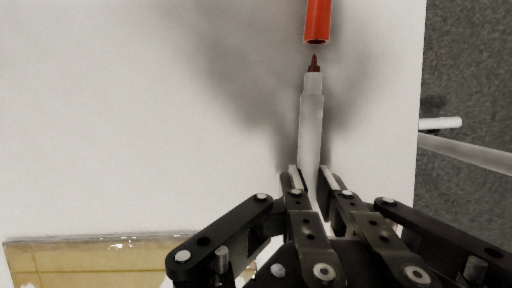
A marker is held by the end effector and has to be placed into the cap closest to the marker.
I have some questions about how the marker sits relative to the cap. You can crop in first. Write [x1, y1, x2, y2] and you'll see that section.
[240, 0, 340, 100]
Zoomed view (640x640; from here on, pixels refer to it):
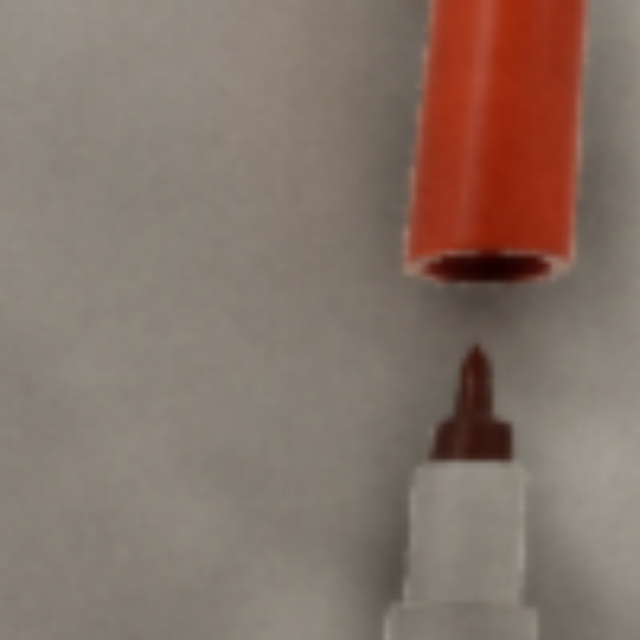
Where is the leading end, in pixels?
x=477, y=342
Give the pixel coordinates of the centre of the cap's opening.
x=486, y=268
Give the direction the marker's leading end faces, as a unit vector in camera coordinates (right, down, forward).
[0.02, -0.99, -0.17]
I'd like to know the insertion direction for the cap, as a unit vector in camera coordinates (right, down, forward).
[0.04, -0.98, -0.20]
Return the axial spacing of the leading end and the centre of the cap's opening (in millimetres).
7.0 mm
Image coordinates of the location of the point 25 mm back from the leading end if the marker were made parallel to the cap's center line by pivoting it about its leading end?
x=456, y=597
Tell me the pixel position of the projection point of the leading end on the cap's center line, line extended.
x=480, y=343
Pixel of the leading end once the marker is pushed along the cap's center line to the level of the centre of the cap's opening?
x=483, y=268
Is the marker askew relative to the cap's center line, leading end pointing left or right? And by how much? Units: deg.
left, 1.4°
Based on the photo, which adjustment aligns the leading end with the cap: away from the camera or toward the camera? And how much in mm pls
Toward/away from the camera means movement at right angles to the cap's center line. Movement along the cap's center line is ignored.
Unclear from this view: somewhere between 7.0 mm toward and 5.0 mm away. I'd look again from closer, or from another side.
